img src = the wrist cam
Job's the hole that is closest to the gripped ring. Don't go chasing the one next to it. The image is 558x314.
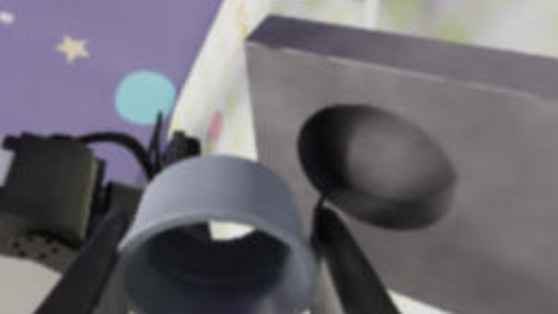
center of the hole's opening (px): (371, 169)
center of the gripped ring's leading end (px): (220, 209)
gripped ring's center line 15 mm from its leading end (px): (216, 282)
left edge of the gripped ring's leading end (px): (143, 192)
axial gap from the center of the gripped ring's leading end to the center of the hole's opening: 24.4 mm
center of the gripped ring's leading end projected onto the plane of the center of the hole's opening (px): (271, 131)
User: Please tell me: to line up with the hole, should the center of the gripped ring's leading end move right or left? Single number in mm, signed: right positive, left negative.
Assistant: +22.8
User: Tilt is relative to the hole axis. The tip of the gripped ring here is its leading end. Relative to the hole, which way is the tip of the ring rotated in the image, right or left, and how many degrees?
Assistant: Left, 26 degrees
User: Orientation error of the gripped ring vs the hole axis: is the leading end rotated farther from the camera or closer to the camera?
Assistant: farther
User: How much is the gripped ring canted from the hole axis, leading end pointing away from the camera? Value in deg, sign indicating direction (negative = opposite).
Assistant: +8
